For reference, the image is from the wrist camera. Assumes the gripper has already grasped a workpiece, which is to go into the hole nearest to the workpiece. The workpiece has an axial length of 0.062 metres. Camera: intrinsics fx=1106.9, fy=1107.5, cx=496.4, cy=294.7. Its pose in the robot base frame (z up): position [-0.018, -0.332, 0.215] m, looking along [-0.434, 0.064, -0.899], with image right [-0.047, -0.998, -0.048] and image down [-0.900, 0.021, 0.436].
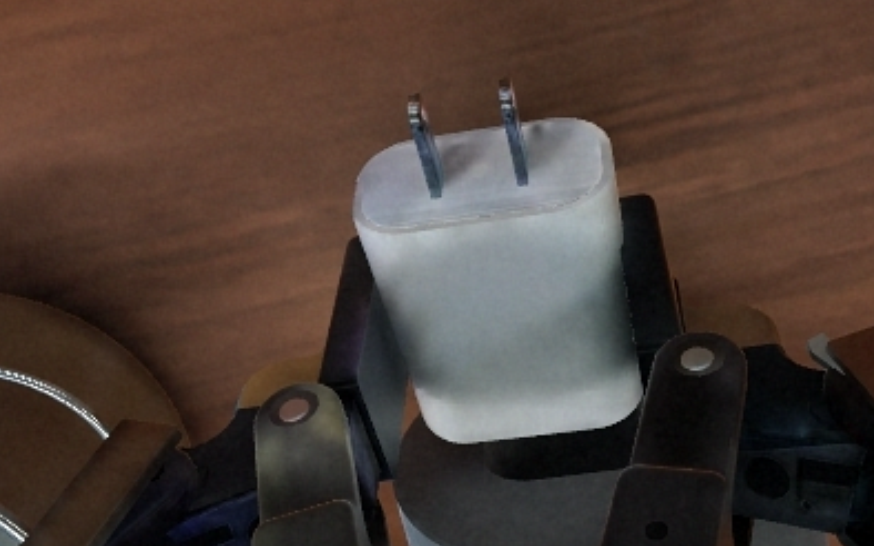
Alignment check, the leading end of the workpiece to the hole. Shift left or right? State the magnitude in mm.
right, 10.0 mm
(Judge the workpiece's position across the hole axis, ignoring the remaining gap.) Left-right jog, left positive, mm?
-10.0 mm
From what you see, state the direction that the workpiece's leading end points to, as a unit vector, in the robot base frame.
[-0.95, -0.13, -0.30]
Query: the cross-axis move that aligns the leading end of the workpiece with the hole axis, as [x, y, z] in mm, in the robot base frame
[1.4, -9.8, -1.7]
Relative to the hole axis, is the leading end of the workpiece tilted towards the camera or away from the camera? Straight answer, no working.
away
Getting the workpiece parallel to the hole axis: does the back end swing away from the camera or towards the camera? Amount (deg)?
away, 17.2 degrees
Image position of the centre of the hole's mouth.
(598, 428)
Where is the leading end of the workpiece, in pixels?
(532, 385)
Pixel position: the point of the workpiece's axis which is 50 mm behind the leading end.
(476, 156)
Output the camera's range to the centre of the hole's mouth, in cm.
20.1 cm
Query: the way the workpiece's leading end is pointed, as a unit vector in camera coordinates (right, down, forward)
[0.18, 0.72, 0.67]
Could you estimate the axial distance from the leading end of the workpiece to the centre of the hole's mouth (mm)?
11.6 mm
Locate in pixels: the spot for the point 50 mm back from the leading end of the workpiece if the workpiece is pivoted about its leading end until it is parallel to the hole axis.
(475, 113)
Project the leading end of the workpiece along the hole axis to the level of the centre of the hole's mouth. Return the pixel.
(544, 440)
